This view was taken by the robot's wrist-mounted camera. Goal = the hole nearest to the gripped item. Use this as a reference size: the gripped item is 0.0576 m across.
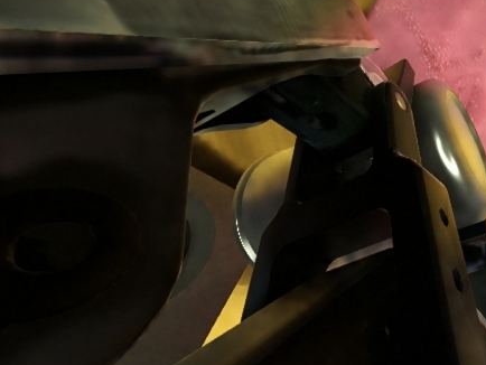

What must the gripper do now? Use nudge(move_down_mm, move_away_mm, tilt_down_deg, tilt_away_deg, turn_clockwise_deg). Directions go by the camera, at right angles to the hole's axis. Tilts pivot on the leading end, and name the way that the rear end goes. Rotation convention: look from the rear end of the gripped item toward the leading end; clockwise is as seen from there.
nudge(4.3, -27.4, 10, -9, 0)

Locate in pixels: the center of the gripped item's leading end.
(298, 212)

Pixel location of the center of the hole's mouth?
(143, 245)

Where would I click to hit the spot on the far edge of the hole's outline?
(215, 233)

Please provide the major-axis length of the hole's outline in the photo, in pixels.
186 px

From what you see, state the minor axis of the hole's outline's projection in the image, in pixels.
124 px

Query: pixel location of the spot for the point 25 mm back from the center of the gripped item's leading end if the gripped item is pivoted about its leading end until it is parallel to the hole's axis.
(337, 205)

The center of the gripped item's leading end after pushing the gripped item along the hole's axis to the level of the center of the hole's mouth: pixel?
(209, 227)

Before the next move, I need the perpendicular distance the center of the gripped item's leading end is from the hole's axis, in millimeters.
27.7 mm
